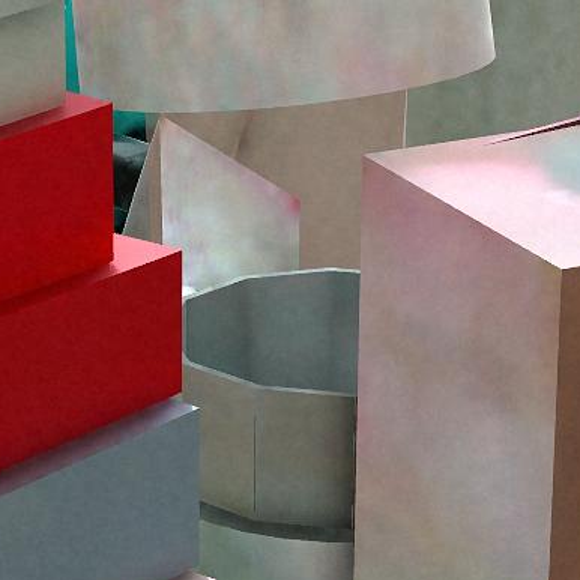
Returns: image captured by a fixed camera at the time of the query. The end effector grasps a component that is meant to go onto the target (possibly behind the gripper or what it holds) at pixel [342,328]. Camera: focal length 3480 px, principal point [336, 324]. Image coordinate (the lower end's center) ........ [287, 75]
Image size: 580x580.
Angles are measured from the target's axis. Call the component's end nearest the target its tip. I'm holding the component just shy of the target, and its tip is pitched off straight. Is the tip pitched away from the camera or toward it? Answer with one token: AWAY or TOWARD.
TOWARD

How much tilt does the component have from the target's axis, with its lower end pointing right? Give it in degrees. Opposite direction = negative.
6.6

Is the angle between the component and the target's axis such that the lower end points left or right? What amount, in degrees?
Right, 6.6°

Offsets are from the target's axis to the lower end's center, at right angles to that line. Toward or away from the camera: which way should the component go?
Toward the camera

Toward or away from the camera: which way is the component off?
Away from the camera

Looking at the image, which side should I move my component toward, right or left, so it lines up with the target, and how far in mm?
Right, 9 mm

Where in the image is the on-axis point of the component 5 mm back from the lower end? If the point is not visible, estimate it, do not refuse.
[284, 41]

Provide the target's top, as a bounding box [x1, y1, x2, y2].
[158, 268, 525, 395]

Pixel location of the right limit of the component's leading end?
[495, 54]

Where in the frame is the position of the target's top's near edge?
[342, 396]

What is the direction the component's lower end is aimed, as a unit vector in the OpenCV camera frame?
[0.10, 0.97, 0.21]

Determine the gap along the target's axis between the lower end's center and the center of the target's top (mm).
35 mm

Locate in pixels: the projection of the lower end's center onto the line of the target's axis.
[346, 102]

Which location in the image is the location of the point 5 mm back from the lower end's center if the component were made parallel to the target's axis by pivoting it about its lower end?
[288, 42]

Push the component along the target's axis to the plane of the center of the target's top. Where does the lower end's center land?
[284, 297]
